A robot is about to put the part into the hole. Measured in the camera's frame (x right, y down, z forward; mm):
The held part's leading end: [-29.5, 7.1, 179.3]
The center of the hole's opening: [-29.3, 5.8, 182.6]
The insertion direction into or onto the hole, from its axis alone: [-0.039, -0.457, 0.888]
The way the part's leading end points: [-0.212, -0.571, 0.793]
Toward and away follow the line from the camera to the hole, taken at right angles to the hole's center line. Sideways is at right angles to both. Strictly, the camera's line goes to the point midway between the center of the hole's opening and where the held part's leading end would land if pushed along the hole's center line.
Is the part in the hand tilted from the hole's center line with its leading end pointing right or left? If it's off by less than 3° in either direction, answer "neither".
Left
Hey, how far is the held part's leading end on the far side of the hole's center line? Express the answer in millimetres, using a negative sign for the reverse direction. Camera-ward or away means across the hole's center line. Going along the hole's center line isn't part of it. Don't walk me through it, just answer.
-0.3
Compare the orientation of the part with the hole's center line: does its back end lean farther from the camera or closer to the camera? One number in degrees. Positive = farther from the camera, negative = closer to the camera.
5.6
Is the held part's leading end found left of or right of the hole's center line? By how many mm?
Left, 0.4 mm
